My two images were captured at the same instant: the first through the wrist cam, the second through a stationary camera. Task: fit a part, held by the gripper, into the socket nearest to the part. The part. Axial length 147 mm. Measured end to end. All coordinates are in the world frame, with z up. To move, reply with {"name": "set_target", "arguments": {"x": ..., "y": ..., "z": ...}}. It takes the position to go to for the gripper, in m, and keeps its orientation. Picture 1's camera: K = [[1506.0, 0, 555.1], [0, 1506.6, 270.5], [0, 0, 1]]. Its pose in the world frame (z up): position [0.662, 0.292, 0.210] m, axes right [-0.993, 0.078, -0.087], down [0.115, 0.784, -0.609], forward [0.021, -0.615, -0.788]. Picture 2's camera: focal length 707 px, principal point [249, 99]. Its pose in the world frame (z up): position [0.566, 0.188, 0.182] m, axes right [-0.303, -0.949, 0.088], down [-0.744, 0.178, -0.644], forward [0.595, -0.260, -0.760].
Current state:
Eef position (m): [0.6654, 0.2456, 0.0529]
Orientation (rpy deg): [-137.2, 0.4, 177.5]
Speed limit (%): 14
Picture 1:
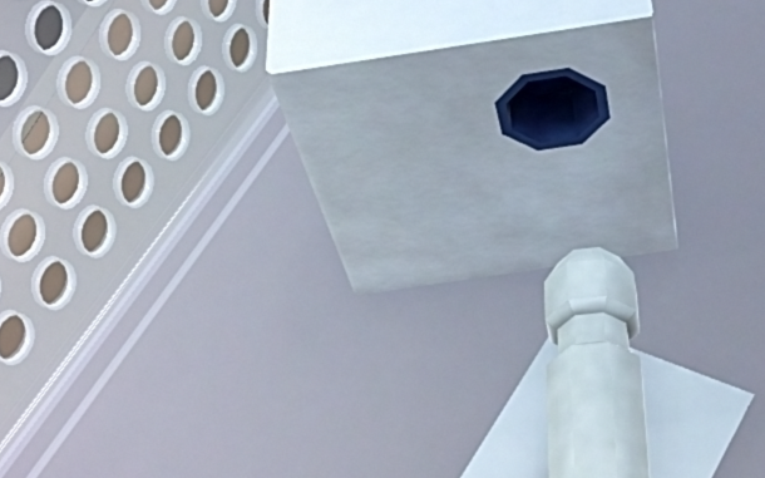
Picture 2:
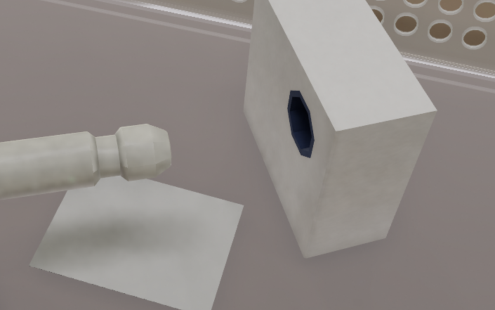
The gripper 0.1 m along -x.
{"name": "set_target", "arguments": {"x": 0.5654, "y": 0.2456, "z": 0.0529}}
